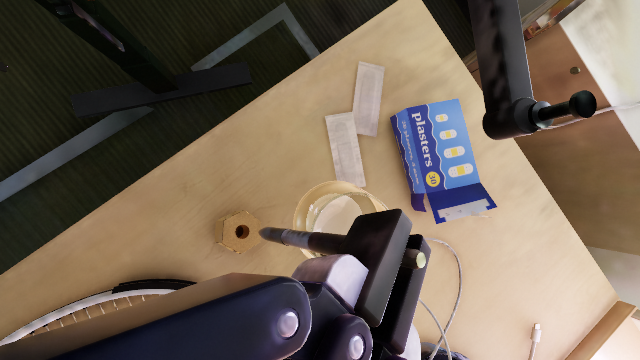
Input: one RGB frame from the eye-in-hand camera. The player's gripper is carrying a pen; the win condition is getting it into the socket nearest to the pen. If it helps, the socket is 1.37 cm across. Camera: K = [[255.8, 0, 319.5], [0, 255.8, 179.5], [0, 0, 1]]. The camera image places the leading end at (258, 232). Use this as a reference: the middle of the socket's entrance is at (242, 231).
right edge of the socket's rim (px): (249, 231)
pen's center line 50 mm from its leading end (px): (287, 237)
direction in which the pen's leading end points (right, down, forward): [-0.54, 0.11, 0.83]

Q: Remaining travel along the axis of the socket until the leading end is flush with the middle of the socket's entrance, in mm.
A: Unclear when looking along the axis: probably 41 to 69 mm. A side view would settle it.
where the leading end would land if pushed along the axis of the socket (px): (238, 230)
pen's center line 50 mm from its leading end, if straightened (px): (285, 233)

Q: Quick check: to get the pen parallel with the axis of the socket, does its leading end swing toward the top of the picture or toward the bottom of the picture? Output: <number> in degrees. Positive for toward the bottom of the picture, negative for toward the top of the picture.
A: 2.3

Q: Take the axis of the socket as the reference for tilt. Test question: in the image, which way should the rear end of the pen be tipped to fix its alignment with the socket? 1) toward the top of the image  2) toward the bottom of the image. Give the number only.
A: 1

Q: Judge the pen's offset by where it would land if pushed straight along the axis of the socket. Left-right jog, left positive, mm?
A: -3.8 mm

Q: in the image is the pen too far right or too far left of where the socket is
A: too far left

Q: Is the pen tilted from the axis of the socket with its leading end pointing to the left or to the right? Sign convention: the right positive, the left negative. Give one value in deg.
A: -2.1
